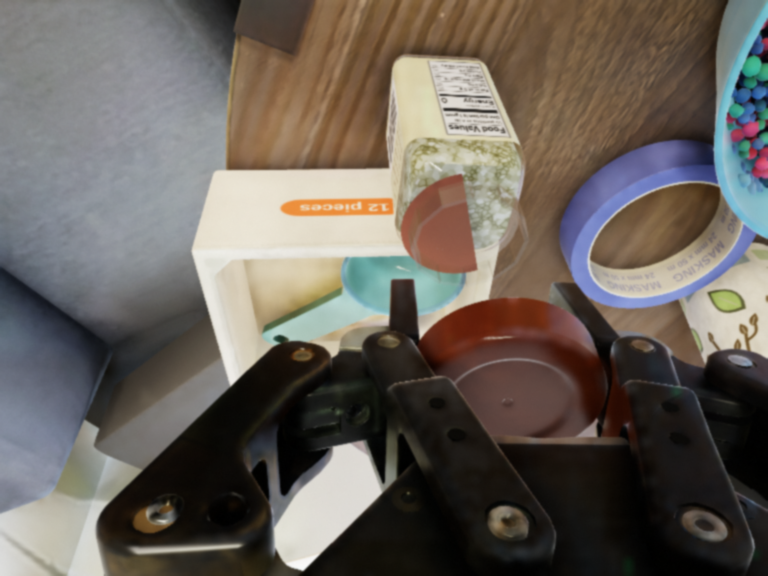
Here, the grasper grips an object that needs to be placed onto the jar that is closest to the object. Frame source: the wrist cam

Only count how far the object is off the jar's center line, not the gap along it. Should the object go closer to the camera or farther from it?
Farther
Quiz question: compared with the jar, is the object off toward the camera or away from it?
Toward it
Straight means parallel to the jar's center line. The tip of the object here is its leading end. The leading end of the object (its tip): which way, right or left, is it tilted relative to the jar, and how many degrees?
Right, 2°
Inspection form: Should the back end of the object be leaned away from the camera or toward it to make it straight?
The back end should be leaned 7° away from the camera.
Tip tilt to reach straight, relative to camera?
7° toward the camera.
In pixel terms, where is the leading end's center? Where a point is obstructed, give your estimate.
(500, 366)
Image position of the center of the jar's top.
(469, 245)
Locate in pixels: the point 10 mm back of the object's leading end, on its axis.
(506, 398)
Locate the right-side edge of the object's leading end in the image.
(594, 348)
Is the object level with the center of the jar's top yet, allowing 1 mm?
No
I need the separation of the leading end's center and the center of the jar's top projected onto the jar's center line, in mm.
57.7 mm
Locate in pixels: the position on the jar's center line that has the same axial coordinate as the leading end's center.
(506, 390)
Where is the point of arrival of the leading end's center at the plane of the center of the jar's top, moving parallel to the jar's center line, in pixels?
(463, 221)
